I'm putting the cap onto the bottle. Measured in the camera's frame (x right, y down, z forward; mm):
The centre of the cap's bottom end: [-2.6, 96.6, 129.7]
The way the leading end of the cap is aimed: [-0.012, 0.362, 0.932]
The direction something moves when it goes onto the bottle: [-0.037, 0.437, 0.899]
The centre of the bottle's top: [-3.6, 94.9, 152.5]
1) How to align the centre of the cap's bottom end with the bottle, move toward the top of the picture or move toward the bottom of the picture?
up
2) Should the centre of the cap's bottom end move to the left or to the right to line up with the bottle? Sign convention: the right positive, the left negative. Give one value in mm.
-0.3
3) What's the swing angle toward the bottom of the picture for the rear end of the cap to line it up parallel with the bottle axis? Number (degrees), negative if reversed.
-5
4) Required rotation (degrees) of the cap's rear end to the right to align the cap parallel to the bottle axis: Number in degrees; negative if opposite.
1
